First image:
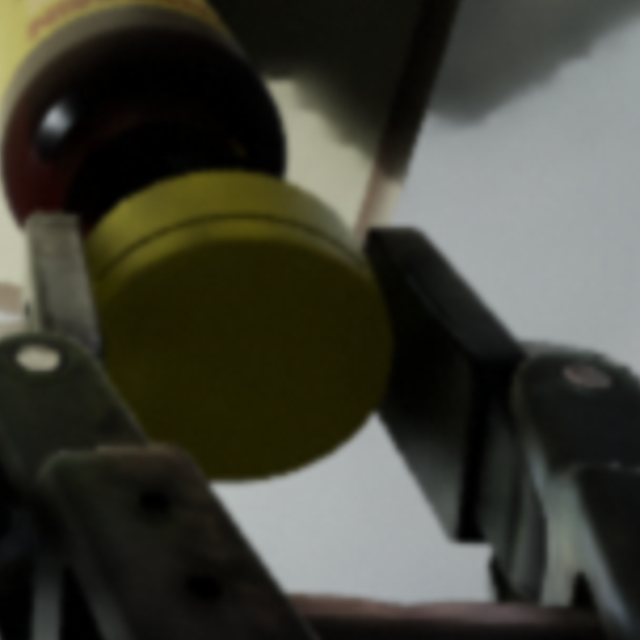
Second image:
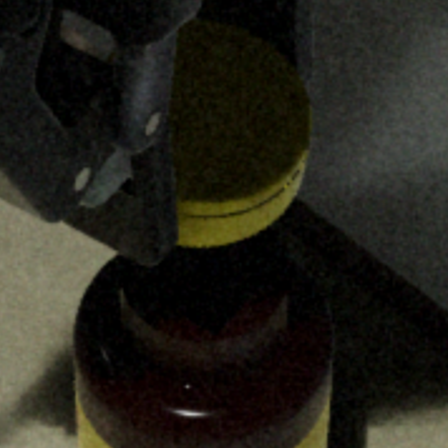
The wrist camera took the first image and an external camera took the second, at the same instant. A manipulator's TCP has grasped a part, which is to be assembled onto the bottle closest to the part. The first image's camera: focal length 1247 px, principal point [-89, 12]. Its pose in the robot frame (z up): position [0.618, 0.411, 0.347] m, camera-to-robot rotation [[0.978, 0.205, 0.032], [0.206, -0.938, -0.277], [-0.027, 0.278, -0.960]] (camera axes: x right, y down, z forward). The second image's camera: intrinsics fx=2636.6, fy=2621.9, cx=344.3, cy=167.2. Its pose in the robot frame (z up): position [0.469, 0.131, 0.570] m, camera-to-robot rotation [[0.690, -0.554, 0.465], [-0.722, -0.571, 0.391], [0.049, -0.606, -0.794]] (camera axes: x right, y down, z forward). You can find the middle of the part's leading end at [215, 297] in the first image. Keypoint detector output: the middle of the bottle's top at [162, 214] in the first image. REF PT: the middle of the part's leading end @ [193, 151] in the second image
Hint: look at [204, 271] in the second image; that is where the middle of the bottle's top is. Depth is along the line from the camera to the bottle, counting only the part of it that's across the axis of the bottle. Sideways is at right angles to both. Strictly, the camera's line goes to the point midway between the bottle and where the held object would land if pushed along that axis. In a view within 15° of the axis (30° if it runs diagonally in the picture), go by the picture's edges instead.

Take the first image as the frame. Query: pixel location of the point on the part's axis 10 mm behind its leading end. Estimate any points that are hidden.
[228, 345]
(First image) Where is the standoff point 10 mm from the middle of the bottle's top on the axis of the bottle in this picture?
[173, 243]
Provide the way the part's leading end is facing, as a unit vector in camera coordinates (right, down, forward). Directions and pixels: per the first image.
[0.05, -0.41, 0.91]
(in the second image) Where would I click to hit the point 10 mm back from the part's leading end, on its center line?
[199, 121]
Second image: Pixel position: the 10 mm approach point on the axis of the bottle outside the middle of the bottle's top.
[205, 240]
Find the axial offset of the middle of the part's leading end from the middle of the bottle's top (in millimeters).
33.2
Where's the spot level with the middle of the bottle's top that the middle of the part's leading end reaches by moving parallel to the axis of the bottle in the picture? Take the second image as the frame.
[192, 257]
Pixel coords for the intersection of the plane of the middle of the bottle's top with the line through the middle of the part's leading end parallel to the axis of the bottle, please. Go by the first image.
[172, 194]
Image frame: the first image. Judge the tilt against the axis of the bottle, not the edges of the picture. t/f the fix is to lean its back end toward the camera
true
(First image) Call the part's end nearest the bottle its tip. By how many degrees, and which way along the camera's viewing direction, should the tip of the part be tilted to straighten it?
7° away from the camera
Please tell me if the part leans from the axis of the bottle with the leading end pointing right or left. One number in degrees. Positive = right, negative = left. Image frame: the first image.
5
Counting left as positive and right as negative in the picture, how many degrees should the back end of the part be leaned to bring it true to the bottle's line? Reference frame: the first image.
-5°
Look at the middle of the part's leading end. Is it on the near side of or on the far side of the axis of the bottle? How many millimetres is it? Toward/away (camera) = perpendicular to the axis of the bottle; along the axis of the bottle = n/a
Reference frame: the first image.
2.8 mm to the near side
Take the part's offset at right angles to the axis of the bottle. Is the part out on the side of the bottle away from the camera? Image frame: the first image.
No
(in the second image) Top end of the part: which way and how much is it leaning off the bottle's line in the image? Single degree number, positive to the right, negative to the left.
6°
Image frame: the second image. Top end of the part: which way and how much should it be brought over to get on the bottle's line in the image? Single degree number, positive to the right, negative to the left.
-6°
